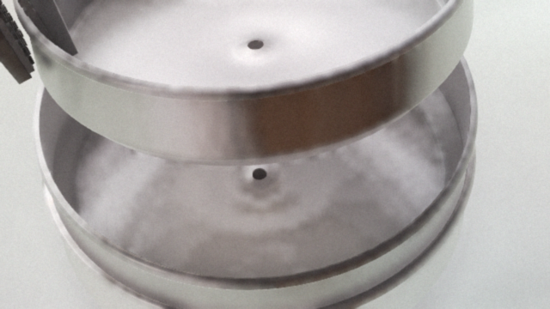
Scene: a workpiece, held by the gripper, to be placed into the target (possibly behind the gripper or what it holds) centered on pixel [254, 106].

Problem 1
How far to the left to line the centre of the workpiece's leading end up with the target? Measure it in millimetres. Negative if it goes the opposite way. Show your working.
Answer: Leading end at (256, 49), target at (254, 106)
Gap along the axis ≈ 21.8 mm
Pushed straight in, it lands at (259, 92)
Its miss has a component of 5.8 px to the right
Scale that way ≈ 2.84 px/mm
Offset = 5.8 / 2.84 = 2.0 mm
=> 2.0
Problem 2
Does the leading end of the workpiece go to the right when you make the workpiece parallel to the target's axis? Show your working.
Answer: Leading end at (256, 49)
20 mm back along its center line: (250, 0)
If it were straight, that would be at (253, 7)
The difference has a component of 2.1 px to the left
At about 2.96 px/mm, that's 2.1 / 2.96 = 0.7 mm
Its top leans asin(0.7 / 20) = 2° that way, so its leading end points to the right
=> No
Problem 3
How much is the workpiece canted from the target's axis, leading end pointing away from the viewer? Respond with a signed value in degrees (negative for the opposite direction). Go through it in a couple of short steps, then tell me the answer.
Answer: Leading end at (256, 49)
20 mm back along its center line: (250, 0)
If it were straight, that would be at (253, 7)
The difference has a component of 7.7 px away from the viewer
At about 2.07 px/mm, that's 7.7 / 2.07 = 3.7 mm
Its top leans asin(3.7 / 20) = 11° that way, so its leading end points toward the viewer
=> -11
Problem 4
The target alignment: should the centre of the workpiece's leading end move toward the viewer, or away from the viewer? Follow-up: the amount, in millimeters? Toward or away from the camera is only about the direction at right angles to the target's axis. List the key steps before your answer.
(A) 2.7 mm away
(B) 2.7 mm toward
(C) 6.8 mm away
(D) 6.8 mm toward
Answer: Leading end at (256, 49), target at (254, 106)
Gap along the axis ≈ 21.8 mm
Pushed straight in, it lands at (259, 92)
Its miss has a component of 14.2 px away from the viewer
Scale that way ≈ 2.08 px/mm
Offset = 14.2 / 2.08 = 6.8 mm
=> D
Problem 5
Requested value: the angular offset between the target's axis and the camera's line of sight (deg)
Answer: 43°
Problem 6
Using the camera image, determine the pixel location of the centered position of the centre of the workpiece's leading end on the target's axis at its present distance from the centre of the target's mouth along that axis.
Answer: (251, 63)
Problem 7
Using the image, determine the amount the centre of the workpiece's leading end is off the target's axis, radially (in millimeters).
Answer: 7.1 mm
